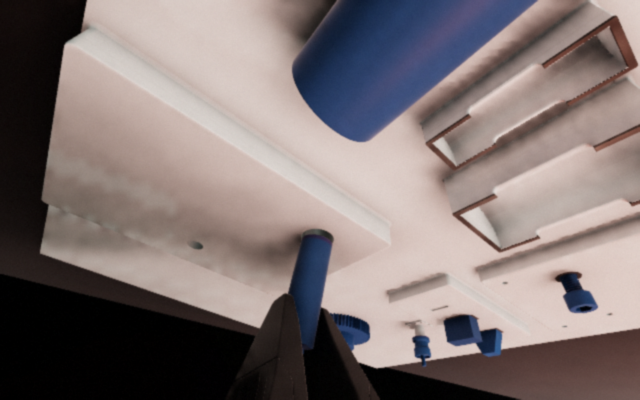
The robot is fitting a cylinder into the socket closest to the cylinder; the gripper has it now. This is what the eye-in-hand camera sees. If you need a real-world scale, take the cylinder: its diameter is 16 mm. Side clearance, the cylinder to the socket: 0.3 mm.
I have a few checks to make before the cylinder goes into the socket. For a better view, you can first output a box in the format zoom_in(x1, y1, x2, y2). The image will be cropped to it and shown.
zoom_in(240, 210, 400, 370)
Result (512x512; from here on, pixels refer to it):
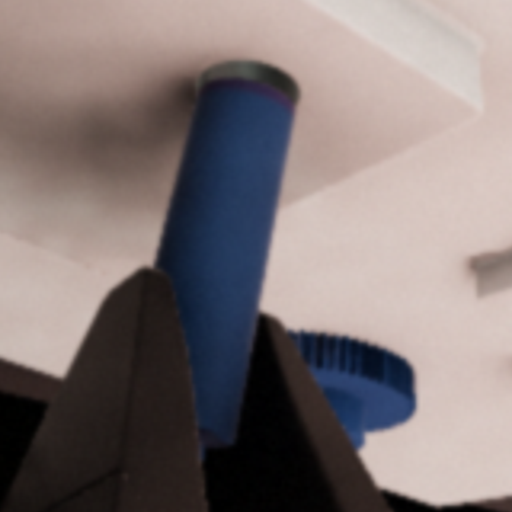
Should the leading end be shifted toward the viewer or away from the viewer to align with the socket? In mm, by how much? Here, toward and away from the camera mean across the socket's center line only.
away, 1.9 mm
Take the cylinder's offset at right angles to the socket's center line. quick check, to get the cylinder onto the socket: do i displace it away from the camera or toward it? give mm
away from the camera, 1.9 mm
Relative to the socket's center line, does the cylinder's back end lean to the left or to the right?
left
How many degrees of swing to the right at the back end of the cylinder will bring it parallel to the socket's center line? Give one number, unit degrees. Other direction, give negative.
5
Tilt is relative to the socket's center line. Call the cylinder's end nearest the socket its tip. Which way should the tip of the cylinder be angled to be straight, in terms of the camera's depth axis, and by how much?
Away from the camera, 8°
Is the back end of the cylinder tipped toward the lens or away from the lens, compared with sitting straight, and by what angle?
Away from the lens, 8°
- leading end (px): (247,100)
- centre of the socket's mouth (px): (248,91)
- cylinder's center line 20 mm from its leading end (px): (220,220)
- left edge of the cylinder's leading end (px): (197,90)
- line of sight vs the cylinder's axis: 65°
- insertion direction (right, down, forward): [0.09, -0.75, 0.66]
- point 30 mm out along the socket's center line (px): (227,267)
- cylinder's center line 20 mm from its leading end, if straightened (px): (233,215)
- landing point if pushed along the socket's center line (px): (248,84)
